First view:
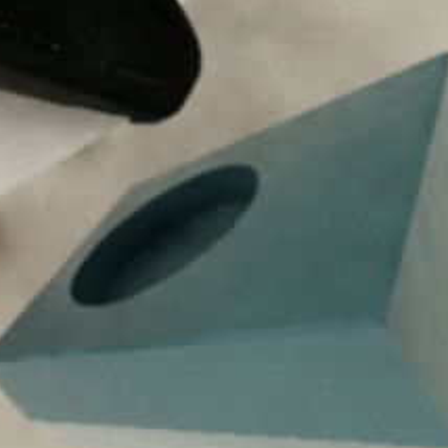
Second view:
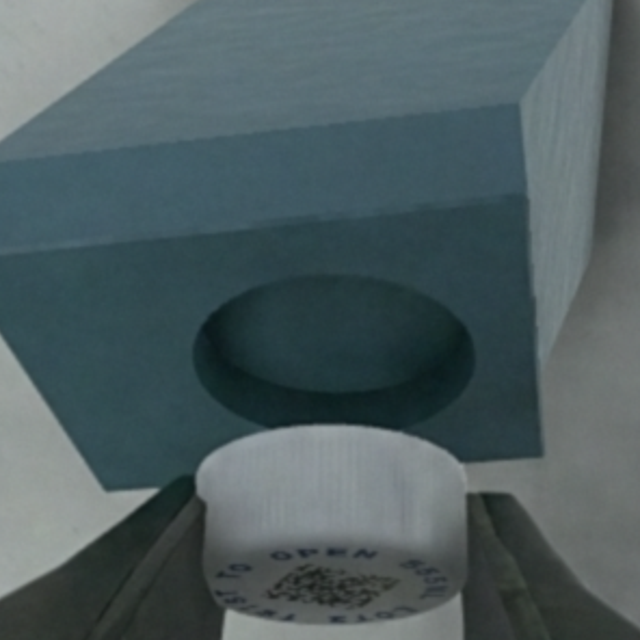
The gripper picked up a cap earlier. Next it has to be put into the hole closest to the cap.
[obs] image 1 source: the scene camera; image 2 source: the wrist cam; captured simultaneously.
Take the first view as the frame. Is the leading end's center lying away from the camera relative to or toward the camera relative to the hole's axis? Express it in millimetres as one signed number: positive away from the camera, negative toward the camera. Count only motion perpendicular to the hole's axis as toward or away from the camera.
-2.3

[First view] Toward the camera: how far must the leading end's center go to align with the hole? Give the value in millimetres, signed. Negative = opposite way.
-2.3

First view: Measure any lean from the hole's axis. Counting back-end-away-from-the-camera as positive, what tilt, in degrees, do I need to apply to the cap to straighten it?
-4 degrees

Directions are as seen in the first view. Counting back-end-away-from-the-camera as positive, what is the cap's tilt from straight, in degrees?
4 degrees

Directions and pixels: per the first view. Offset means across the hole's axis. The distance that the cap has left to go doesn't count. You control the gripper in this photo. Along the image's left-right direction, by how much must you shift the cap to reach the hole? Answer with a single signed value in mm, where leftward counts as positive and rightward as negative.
-3.1 mm

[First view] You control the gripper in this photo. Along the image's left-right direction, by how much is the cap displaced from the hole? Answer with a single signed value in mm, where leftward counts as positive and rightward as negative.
+3.1 mm

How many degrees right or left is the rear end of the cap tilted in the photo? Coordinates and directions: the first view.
5° right.

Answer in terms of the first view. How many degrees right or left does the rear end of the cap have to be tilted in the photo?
5° left.
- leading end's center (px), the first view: [73, 148]
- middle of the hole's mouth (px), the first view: [158, 231]
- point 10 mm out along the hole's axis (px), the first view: [122, 181]
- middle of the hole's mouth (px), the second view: [334, 364]
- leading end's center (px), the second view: [331, 482]
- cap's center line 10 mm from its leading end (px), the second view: [331, 566]
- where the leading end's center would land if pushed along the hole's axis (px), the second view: [333, 345]
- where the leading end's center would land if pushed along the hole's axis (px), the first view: [145, 246]
